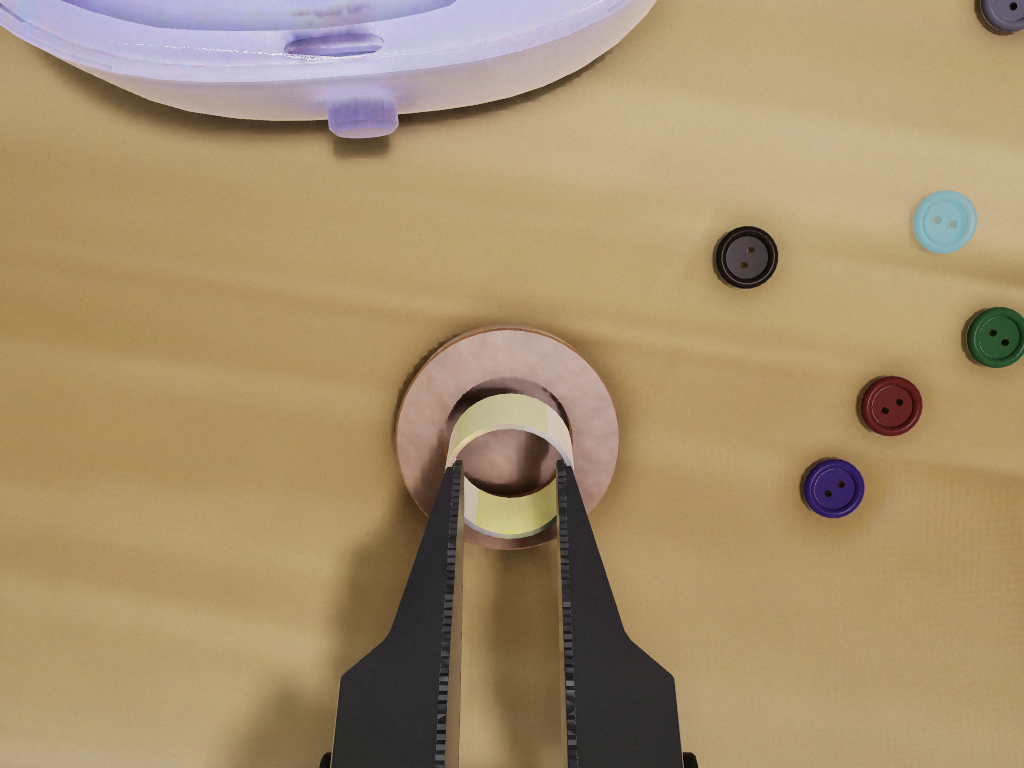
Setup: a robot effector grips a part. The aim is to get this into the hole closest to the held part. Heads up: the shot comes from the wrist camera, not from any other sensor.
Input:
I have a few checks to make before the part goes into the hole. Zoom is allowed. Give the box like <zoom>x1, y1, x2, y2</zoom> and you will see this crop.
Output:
<zoom>400, 330, 630, 560</zoom>
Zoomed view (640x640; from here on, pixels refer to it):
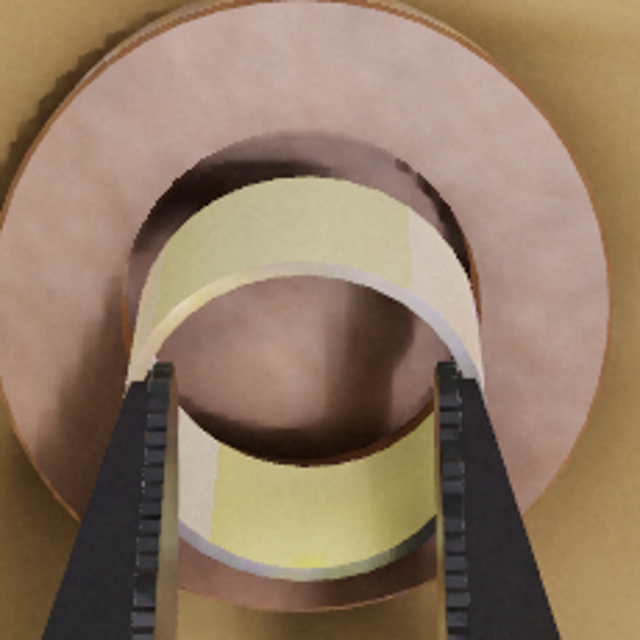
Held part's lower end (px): [307, 332]
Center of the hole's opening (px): [301, 309]
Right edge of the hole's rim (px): [481, 308]
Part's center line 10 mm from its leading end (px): [304, 417]
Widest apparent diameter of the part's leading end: 338 px
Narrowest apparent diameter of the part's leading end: 300 px
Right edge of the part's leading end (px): [477, 334]
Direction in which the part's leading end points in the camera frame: [0.01, -0.39, 0.92]
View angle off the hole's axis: 10.4°
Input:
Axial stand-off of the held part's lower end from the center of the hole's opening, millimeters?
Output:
Unclear when looking along the axis: probably 4 to 20 mm. A side view would help.
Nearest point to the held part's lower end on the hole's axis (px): [304, 339]
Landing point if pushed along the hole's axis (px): [304, 301]
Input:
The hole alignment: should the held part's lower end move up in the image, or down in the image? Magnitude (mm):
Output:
Down, 0.5 mm
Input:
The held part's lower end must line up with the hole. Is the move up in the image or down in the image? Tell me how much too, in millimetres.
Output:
Down, 0.5 mm
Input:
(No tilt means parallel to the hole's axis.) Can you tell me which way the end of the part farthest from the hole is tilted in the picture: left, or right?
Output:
Left
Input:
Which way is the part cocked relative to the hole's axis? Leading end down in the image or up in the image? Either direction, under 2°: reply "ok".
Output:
Up
